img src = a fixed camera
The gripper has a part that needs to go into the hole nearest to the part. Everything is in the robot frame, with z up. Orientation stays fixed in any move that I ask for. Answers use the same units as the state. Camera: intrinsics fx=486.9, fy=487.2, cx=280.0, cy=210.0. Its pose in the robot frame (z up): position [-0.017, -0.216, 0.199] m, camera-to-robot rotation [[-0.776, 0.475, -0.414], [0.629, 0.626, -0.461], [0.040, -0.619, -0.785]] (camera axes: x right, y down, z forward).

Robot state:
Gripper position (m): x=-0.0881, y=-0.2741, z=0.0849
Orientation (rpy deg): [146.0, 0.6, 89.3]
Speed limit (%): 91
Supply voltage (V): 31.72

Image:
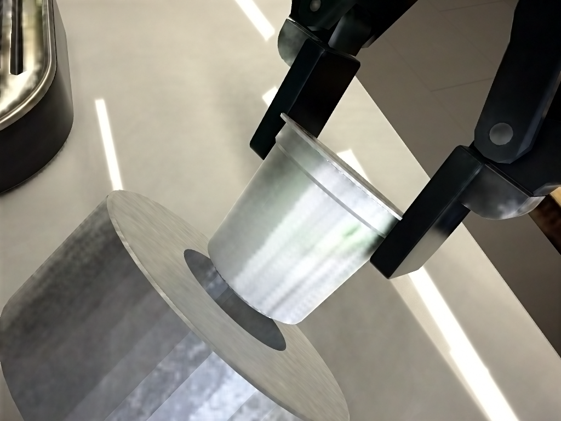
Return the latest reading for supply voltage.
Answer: 31.72 V

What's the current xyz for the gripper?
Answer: x=-0.0881, y=-0.2741, z=0.0849
